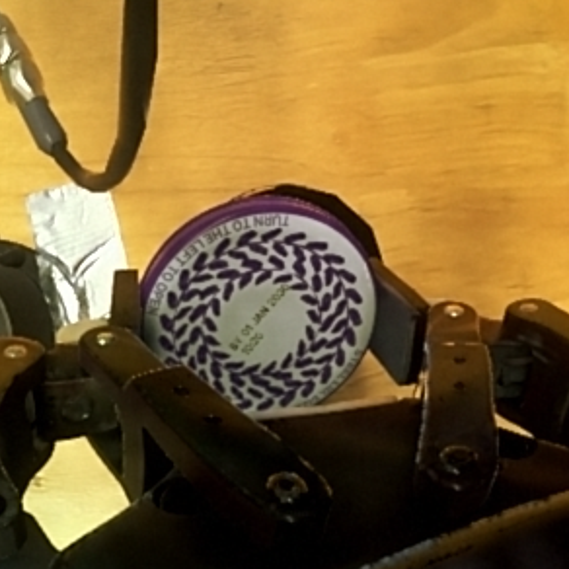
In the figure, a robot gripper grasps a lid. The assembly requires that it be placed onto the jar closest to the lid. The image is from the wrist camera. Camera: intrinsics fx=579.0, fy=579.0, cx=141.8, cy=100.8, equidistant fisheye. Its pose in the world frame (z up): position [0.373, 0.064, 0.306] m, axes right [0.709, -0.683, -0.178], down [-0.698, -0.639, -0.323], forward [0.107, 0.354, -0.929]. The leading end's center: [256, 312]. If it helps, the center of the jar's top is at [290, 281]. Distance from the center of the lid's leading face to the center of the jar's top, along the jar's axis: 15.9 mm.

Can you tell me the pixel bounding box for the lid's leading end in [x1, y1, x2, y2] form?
[134, 195, 369, 411]

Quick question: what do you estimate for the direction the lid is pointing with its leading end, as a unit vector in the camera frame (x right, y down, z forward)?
[-0.02, -0.08, 1.00]

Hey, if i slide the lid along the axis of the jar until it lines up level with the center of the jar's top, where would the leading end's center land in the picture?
[255, 310]

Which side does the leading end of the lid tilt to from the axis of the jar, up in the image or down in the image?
Up

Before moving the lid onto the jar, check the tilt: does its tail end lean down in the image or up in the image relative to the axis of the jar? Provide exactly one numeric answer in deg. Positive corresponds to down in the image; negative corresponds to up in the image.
24

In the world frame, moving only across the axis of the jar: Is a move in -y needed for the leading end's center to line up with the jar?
Yes

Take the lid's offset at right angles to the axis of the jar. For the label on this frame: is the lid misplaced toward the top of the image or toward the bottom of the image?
Bottom

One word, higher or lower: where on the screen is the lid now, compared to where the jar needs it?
lower

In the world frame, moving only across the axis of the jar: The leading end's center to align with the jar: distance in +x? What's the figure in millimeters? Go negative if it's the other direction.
13.5

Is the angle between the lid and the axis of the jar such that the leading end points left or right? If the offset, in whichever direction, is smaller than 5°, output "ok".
Left

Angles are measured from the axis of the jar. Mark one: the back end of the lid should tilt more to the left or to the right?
left

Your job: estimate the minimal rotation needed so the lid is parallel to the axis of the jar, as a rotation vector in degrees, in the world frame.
[-24, 9, 0]

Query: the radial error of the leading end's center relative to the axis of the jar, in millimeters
13.5 mm
